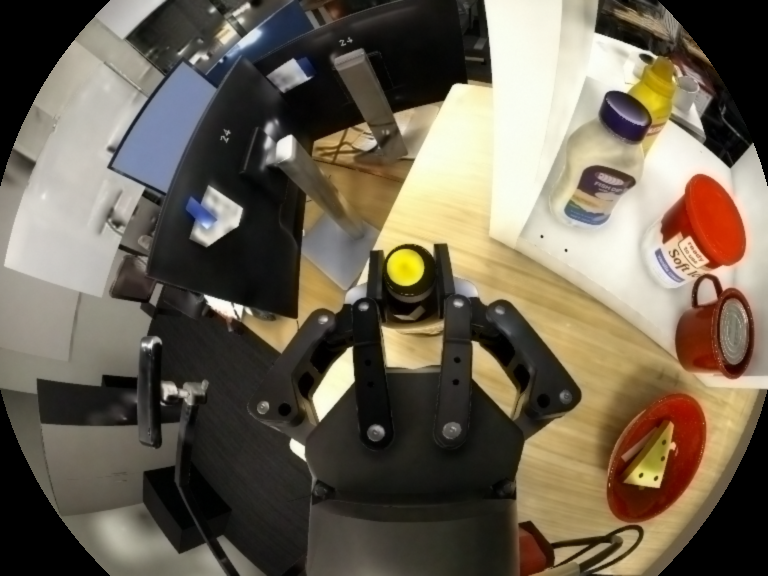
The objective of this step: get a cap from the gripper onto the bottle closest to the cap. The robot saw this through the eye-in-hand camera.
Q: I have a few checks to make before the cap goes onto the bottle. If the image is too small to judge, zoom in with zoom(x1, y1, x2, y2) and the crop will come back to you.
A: zoom(350, 220, 450, 320)
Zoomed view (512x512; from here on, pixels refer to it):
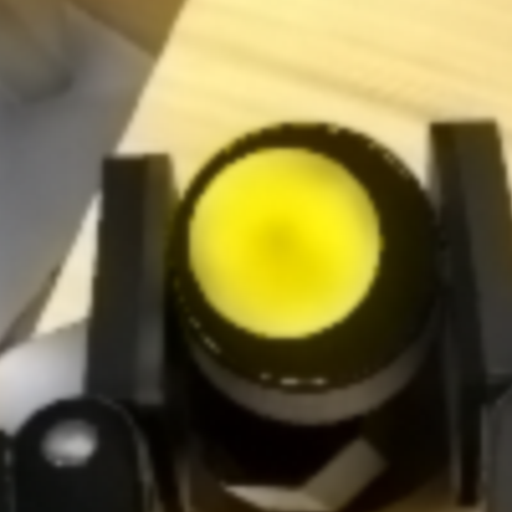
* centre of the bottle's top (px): (268, 393)
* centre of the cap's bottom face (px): (309, 289)
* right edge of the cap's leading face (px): (442, 281)
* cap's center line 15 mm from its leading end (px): (307, 270)
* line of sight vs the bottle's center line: 19°
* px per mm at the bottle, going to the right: 7.6
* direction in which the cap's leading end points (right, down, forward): [0.11, 0.10, 0.99]
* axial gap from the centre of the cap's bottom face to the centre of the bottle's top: 0.012 m
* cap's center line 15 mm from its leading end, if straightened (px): (279, 251)
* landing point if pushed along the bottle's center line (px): (330, 316)

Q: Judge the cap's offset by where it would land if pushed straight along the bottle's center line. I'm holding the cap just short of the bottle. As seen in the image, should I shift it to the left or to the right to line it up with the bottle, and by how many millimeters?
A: To the left, 8 mm

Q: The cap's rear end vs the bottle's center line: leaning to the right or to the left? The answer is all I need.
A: right

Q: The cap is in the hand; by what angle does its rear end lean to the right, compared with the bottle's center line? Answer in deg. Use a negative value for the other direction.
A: 11

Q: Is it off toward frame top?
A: Yes

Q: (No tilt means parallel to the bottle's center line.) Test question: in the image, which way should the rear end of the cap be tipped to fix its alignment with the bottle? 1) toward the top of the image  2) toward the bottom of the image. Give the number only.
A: 1

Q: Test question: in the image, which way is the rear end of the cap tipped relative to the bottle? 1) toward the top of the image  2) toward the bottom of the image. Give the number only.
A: 2
